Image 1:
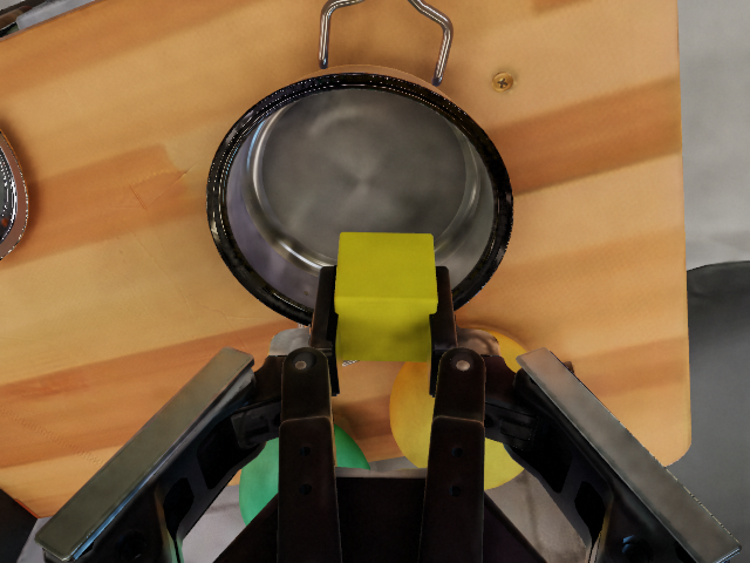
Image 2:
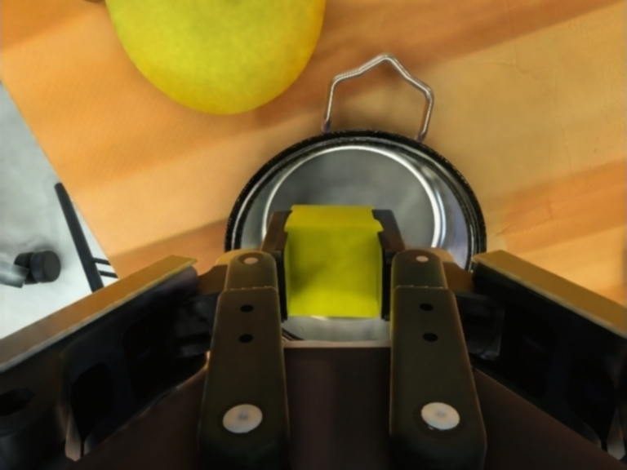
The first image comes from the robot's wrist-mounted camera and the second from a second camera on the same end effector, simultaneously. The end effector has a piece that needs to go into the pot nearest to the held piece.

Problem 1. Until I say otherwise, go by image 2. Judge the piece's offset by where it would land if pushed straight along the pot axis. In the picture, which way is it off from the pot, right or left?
left
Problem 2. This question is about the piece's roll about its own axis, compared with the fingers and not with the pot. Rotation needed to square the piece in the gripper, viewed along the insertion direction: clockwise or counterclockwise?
Counterclockwise
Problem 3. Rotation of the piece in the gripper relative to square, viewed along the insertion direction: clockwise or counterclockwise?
Clockwise
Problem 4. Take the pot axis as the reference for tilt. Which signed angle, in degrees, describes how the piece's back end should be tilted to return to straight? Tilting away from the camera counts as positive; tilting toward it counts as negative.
+7°
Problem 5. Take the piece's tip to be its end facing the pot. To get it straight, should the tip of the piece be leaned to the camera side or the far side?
Lean it 7° to the camera side.
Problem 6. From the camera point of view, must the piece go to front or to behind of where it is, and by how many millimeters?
To behind, 11.4 mm
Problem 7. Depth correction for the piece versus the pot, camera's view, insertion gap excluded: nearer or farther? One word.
farther
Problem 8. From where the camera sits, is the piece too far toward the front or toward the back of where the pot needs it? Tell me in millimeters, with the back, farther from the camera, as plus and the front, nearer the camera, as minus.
-11.4 mm
